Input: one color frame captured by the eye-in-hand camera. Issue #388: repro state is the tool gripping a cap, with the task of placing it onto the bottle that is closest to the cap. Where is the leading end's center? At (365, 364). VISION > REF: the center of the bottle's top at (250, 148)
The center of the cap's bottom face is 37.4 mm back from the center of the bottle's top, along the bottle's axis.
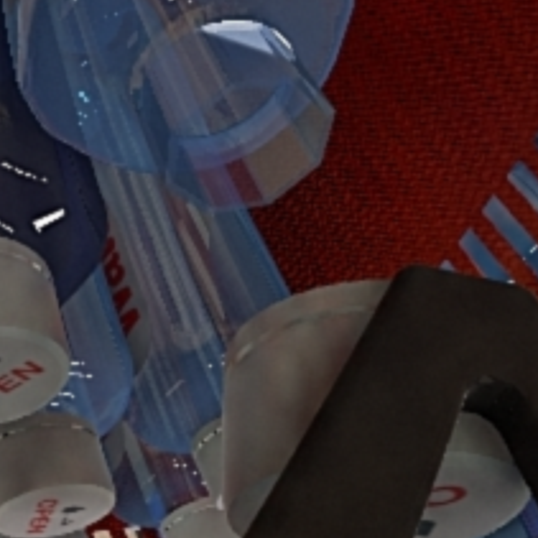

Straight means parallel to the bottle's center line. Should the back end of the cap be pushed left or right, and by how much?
Right, 20°

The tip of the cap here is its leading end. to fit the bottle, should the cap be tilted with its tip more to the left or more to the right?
left

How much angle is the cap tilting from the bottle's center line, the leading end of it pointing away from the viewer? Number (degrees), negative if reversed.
11

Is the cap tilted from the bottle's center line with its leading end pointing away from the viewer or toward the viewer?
Away

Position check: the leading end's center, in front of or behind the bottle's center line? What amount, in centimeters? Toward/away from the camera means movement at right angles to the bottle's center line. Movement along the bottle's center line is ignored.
0.04 cm behind
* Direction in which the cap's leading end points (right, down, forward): [-0.07, -0.61, 0.79]
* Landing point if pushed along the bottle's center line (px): (247, 152)
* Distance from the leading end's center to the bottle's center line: 0.07 cm
